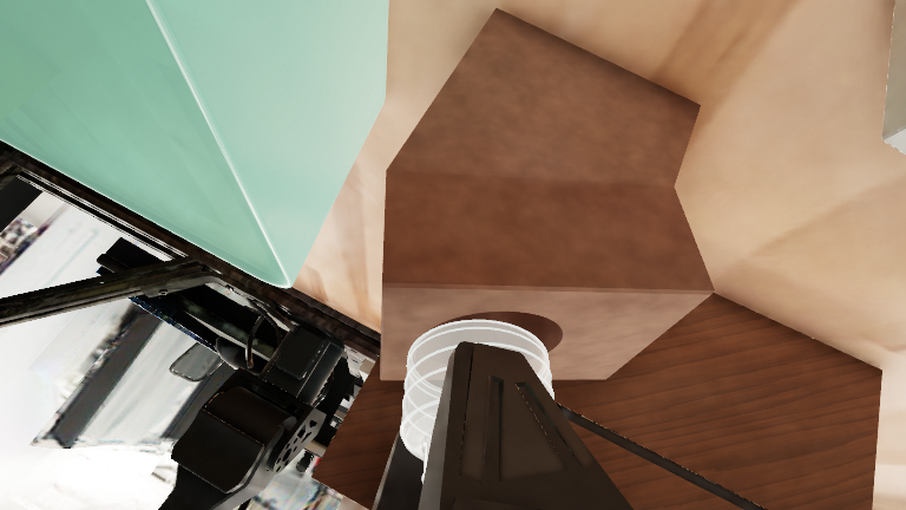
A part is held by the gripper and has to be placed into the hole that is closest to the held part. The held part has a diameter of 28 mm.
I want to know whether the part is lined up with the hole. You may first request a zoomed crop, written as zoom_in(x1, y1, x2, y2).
zoom_in(330, 210, 630, 510)
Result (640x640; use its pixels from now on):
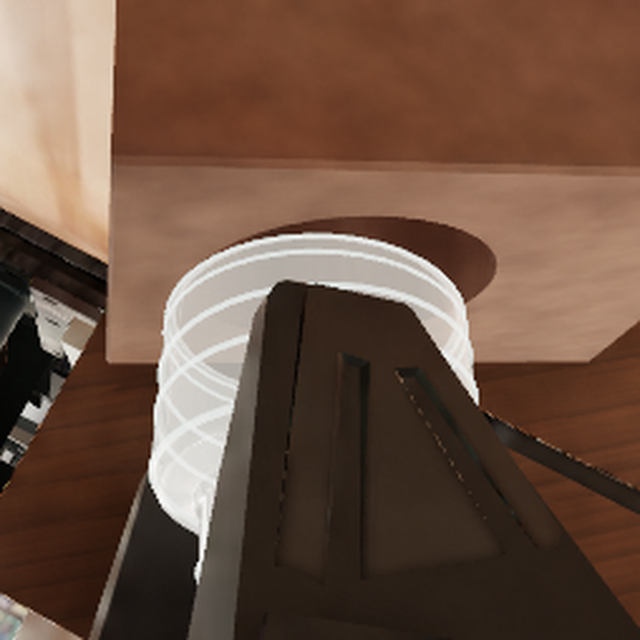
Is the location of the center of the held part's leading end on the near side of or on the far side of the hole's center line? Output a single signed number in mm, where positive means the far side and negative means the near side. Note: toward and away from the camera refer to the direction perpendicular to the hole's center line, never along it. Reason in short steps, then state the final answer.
Leading end at [314, 323], hole at [342, 283]
Gap along the axis ≈ 3.9 mm
Pushed straight in, it lands at [311, 284]
Its miss has a component of 1.6 px to the near side
Scale that way ≈ 4.0 px/mm
Offset = 1.6 / 4.0 = 0.4 mm
Answer: -0.4
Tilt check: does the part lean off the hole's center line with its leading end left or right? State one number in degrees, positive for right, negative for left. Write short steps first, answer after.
Leading end at [314, 323]
10 mm back along its center line: [316, 424]
If it were straight, that would be at [323, 433]
The difference has a component of 6.2 px left
At about 11.53 px/mm, that's 6.2 / 11.53 = 0.5 mm
Its back end leans asin(0.5 / 10) = 3° that way, so its leading end points right
Answer: 3
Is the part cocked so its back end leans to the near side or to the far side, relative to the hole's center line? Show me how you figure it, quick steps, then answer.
If it were straight, the part would be seen about 70° from end-on
It's seen about 57° from end-on
Its back end leans 70 - 57 = 13° to the near side, so its leading end points to the far side
Answer: near side
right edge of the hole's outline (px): [496, 271]
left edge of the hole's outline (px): [191, 295]
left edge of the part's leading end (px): [167, 328]
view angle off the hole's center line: 68°
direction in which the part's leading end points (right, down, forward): [0.03, -0.70, 0.71]
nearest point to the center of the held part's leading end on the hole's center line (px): [346, 322]
